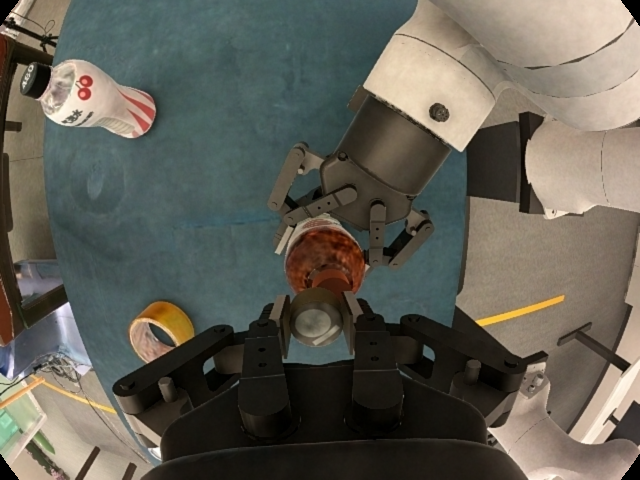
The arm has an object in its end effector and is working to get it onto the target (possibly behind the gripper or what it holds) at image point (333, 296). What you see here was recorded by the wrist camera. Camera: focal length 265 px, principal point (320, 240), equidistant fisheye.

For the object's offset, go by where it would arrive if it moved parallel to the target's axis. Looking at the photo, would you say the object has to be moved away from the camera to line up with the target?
No
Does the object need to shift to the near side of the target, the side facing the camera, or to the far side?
near
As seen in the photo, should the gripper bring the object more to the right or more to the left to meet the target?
It should bring it more to the right.
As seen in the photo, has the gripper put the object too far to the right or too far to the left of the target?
It has put it too far to the left.
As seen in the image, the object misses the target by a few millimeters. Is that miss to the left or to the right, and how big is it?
To the left, 12.2 mm
